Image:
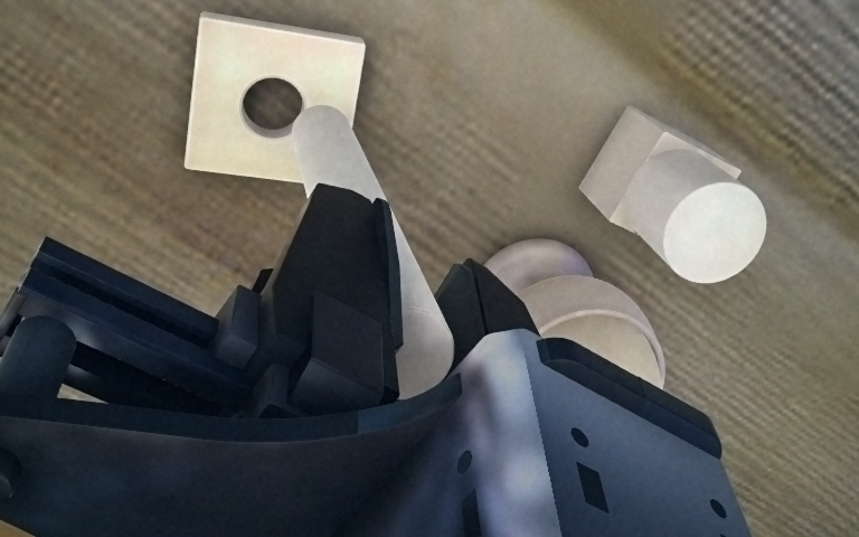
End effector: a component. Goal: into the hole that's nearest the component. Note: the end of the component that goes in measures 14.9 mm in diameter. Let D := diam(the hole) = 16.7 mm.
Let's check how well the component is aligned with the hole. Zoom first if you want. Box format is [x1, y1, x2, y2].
[230, 0, 490, 260]
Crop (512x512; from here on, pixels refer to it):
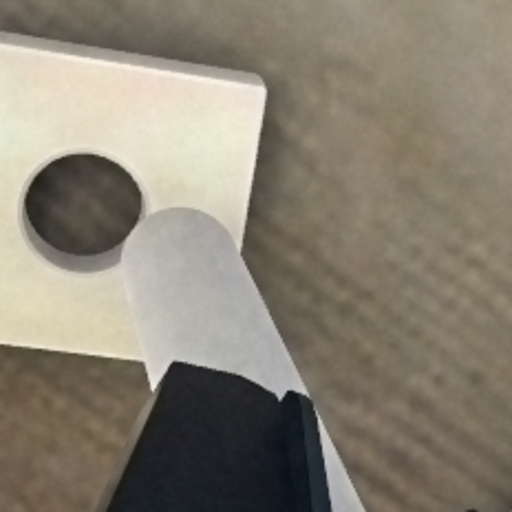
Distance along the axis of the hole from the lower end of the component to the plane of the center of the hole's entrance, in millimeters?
Hard to tell from nearly end-on: about 29 to 59 mm. A look from the side would help.
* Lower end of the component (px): [179, 264]
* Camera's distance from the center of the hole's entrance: 28.4 cm
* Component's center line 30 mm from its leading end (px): [201, 336]
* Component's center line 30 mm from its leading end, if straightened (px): [198, 339]
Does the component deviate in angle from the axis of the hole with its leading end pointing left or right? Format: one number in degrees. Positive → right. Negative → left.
-1
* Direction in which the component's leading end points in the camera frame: [-0.18, -0.39, 0.90]
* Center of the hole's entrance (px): [84, 214]
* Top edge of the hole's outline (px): [80, 153]
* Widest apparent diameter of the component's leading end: 118 px
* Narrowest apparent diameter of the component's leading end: 114 px
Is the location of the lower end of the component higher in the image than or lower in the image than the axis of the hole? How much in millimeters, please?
Higher, 2.5 mm
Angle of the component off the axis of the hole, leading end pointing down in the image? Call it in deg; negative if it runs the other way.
1
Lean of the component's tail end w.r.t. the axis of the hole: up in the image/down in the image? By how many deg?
Up, 1 degree
